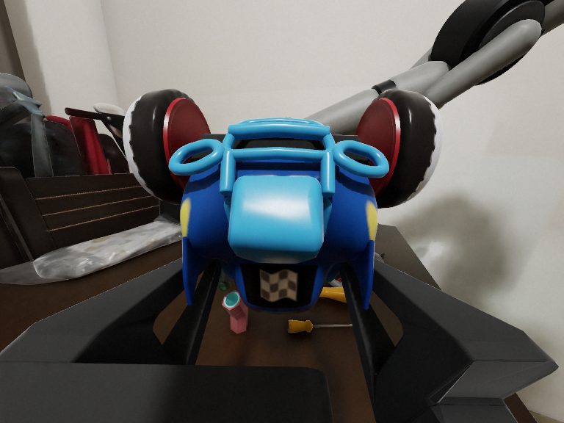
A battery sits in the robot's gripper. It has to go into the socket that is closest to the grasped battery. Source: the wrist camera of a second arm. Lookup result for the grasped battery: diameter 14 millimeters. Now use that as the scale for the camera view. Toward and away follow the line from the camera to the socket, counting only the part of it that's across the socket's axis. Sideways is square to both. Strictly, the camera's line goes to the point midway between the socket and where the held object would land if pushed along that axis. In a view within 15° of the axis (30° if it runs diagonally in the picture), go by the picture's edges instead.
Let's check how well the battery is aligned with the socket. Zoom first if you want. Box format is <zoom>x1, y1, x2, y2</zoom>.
<zoom>170, 230, 270, 330</zoom>
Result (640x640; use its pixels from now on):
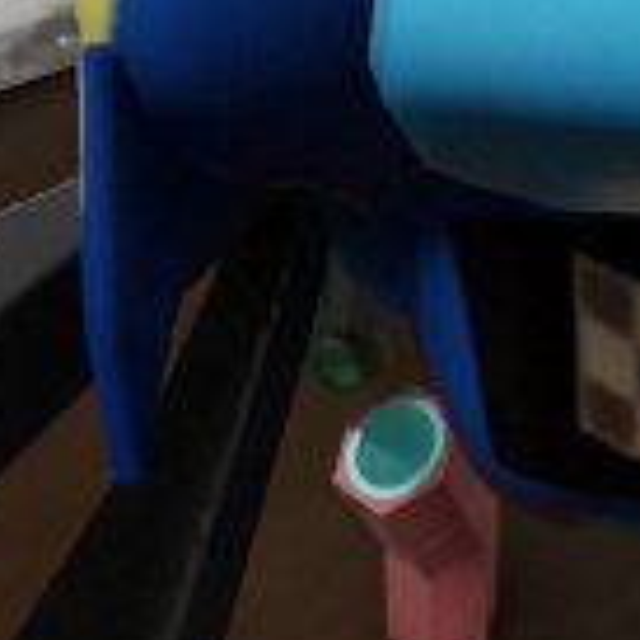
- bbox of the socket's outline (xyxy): [355, 405, 435, 488]
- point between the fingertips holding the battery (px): (306, 343)
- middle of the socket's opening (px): (395, 445)
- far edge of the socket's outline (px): (376, 416)
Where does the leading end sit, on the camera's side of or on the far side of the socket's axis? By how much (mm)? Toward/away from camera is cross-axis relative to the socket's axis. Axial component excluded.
6.7 mm to the far side
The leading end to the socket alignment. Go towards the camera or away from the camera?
towards
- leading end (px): (352, 361)
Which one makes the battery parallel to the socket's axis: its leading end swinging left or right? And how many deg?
1° right
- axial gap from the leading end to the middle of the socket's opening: 24.3 mm
